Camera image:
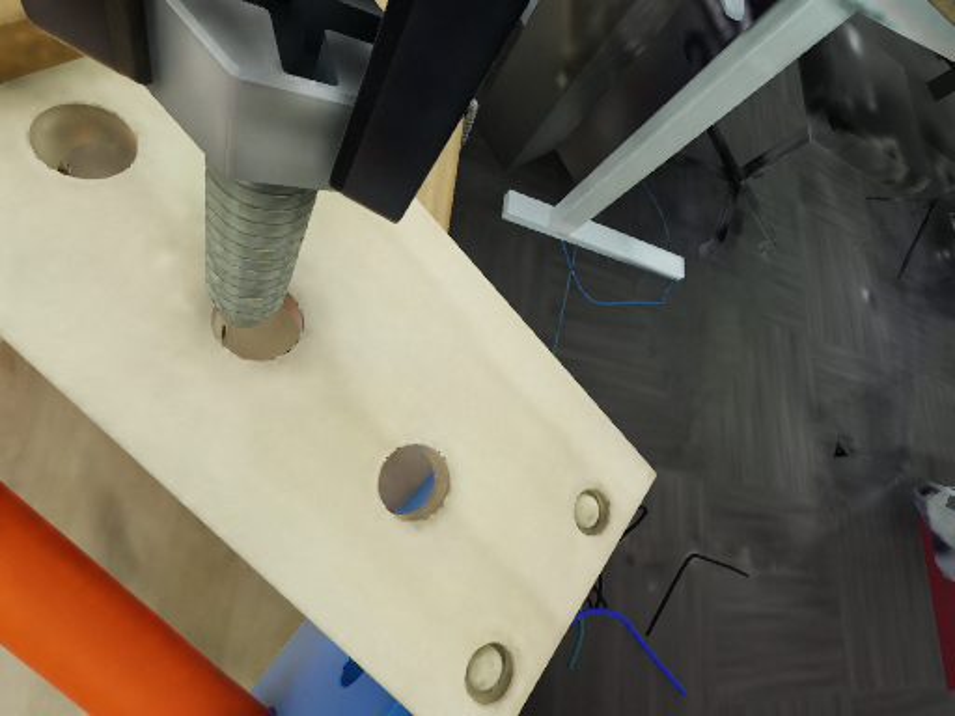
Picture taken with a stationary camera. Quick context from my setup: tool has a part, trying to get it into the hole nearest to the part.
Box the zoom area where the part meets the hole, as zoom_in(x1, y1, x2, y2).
zoom_in(100, 70, 410, 380)
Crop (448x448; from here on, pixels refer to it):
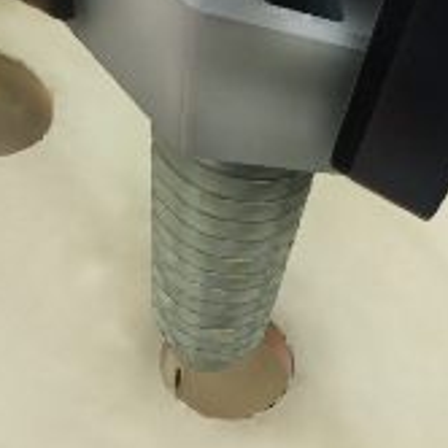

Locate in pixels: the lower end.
(206, 346)

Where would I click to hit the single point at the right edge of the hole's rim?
(290, 353)

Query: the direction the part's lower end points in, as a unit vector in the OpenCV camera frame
[-0.50, 0.36, 0.79]

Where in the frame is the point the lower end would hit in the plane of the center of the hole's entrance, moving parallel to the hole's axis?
(209, 354)

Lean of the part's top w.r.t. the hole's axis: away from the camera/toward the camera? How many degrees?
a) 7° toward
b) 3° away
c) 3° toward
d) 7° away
d

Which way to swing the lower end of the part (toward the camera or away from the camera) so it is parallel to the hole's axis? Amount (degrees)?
Away, 7°

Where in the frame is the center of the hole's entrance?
(229, 362)

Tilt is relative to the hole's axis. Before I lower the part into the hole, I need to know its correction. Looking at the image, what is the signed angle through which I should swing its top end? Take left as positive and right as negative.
9°

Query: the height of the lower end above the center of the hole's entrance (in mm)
3.1 mm

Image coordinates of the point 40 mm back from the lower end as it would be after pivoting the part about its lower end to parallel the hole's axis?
(147, 133)

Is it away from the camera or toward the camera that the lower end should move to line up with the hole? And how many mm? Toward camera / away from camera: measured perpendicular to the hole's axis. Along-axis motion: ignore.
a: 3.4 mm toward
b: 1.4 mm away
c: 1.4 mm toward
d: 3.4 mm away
c

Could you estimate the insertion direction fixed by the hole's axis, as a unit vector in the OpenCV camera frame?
[-0.40, 0.21, 0.89]

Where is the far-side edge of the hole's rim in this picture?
(217, 308)
